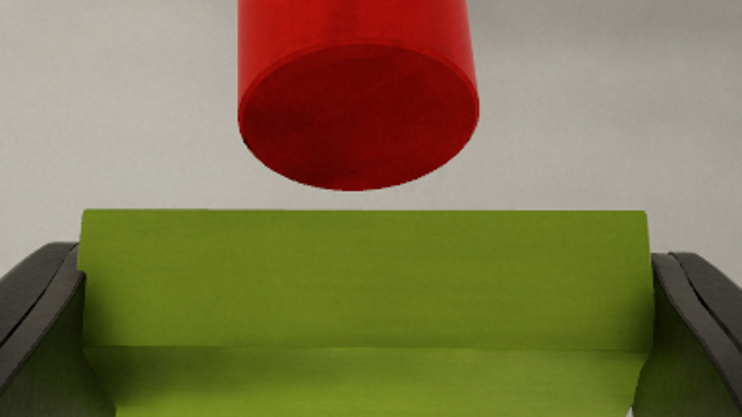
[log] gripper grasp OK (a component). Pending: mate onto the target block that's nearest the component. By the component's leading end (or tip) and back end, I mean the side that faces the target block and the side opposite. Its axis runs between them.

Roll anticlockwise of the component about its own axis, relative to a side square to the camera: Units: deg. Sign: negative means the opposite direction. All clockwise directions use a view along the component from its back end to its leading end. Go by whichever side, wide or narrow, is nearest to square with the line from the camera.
1
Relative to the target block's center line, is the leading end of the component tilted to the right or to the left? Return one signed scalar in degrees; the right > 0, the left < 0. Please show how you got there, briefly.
Leading end at (364, 261)
10 mm back along its center line: (363, 361)
If it were straight, that would be at (369, 352)
The difference has a component of 6.9 px to the left
At about 10.82 px/mm, that's 6.9 / 10.82 = 0.6 mm
Its back end leans asin(0.6 / 10) = 3° that way, so its leading end points to the right
=> 3
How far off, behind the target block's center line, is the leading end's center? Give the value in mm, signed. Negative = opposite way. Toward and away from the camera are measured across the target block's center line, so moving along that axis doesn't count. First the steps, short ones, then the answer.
Leading end at (364, 261), target block at (358, 121)
Gap along the axis ≈ 15.3 mm
Pushed straight on, it lands at (356, 136)
Its miss has a component of 14.7 px away from the viewer
Scale that way ≈ 6.13 px/mm
Offset = 14.7 / 6.13 = 2.4 mm
=> 2.4
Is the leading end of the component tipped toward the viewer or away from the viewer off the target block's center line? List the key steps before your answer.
If it were straight, the component would be seen about 56° from end-on
It's seen about 68° from end-on
Its back end leans 68 - 56 = 12° away from the viewer, so its leading end points toward the viewer
=> toward
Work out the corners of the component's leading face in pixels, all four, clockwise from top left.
(81, 206), (647, 208), (611, 309), (124, 306)
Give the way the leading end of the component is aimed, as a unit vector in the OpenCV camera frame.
[0.02, -0.89, 0.46]
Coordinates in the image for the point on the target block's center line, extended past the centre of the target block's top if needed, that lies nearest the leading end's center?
(366, 247)
